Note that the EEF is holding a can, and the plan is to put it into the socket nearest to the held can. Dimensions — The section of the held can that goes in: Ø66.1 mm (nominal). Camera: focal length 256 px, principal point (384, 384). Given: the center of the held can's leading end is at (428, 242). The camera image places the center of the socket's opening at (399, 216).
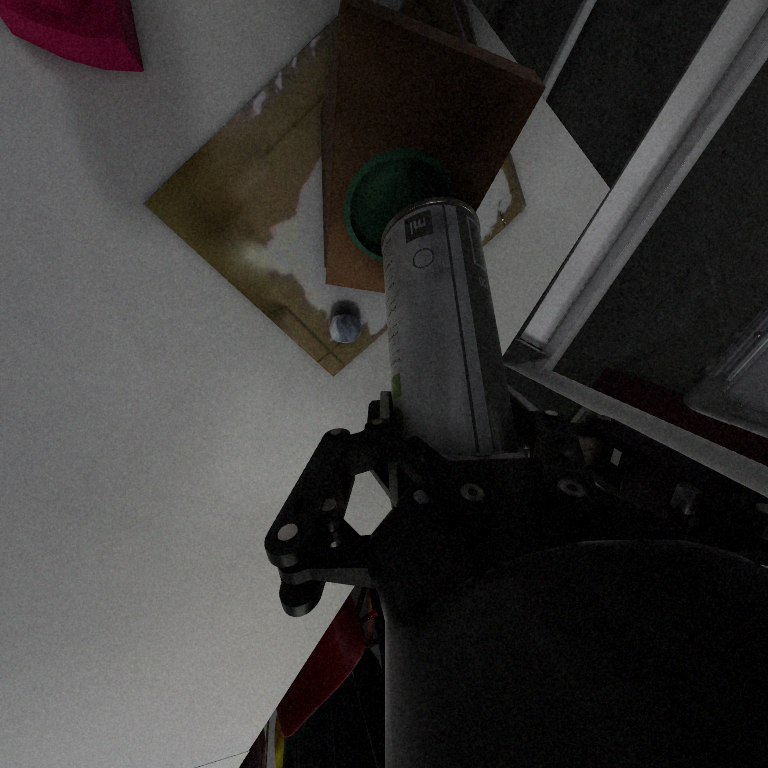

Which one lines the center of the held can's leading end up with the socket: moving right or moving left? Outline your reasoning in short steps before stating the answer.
Leading end at (428, 242), socket at (399, 216)
Gap along the axis ≈ 16.7 mm
Pushed straight in, it lands at (426, 226)
Its miss has a component of 25.5 px right
Scale that way ≈ 1.47 px/mm
Offset = 25.5 / 1.47 = 17.3 mm
So: left

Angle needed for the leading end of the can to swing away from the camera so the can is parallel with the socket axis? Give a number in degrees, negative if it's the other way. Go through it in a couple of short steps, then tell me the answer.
Leading end at (428, 242)
50 mm back along its center line: (436, 307)
If it were straight, that would be at (438, 298)
The difference has a component of 9.5 px away from the camera
At about 1.08 px/mm, that's 9.5 / 1.08 = 8.8 mm
Its tail end leans asin(8.8 / 50) = 10° that way, so its leading end points towards the camera
So: +10

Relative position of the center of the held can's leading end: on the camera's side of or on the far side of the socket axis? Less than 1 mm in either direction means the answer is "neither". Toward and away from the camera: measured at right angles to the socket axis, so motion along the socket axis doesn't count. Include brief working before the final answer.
Leading end at (428, 242), socket at (399, 216)
Gap along the axis ≈ 16.7 mm
Pushed straight in, it lands at (426, 226)
Its miss has a component of 16.4 px away from the camera
Scale that way ≈ 1.38 px/mm
Offset = 16.4 / 1.38 = 11.9 mm
So: far side
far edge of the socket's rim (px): (406, 257)
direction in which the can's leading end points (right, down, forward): [-0.06, -0.97, 0.24]
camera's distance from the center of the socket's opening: 21.0 cm
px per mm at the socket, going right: 1.5
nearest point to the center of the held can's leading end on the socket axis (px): (401, 232)
